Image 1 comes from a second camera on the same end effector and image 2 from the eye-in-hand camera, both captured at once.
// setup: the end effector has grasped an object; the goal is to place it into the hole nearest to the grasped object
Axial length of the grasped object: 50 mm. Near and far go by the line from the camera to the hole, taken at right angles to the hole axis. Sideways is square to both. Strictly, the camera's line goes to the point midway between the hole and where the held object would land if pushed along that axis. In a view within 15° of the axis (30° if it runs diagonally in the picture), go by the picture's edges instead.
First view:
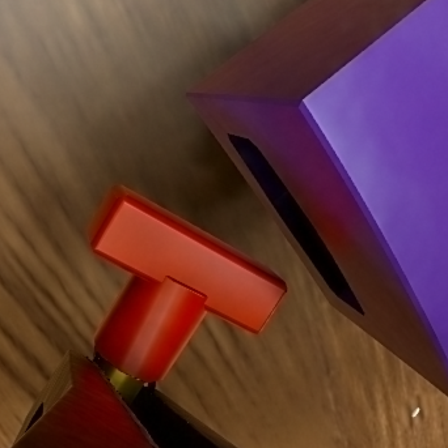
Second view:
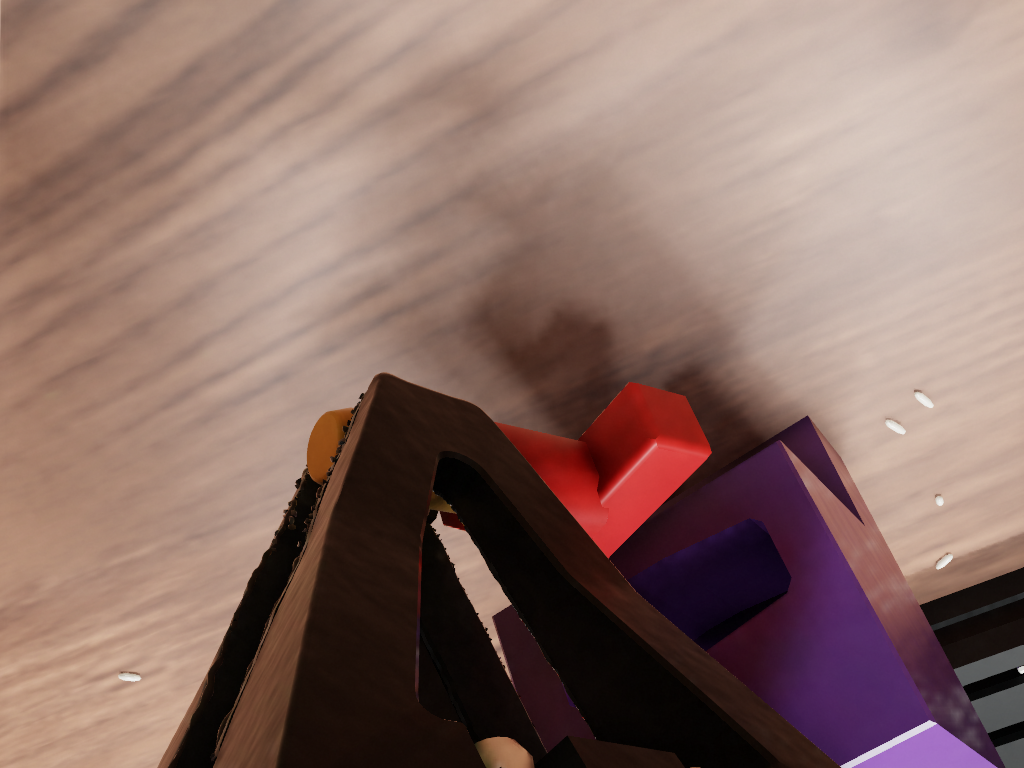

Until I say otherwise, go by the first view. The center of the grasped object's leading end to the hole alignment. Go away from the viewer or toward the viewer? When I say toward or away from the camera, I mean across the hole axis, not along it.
toward
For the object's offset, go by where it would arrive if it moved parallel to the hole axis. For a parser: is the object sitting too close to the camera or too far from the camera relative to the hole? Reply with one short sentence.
It is too far from the camera.
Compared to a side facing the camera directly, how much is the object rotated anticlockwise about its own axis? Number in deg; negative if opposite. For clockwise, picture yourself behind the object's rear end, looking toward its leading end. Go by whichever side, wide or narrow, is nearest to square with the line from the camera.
-21.6
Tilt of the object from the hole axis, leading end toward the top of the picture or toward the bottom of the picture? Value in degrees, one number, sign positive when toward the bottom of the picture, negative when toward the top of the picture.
-19.1
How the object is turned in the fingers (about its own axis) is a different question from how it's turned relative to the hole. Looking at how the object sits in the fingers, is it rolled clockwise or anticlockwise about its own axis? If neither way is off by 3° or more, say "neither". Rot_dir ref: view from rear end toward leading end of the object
neither
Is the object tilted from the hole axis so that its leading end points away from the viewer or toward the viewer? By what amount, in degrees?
toward, 10.7°
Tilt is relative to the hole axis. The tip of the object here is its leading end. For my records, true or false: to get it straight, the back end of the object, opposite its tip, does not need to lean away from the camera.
True
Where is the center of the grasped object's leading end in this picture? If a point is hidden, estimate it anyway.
(205, 234)
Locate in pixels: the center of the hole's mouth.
(299, 227)
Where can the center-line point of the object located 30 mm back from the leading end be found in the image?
(124, 363)
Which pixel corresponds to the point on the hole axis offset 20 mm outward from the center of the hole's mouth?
(209, 301)
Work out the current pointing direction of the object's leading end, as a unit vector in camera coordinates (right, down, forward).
[0.51, -0.85, -0.14]
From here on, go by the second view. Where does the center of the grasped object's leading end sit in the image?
(625, 503)
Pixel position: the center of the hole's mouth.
(664, 614)
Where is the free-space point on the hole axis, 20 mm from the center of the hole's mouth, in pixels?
(600, 576)
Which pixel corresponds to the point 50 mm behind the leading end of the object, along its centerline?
(324, 446)
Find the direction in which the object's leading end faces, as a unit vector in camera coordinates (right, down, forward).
[0.80, 0.20, 0.56]
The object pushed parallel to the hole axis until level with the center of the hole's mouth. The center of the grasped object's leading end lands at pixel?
(663, 531)
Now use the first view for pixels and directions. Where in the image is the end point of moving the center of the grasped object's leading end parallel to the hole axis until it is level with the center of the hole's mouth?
(257, 191)
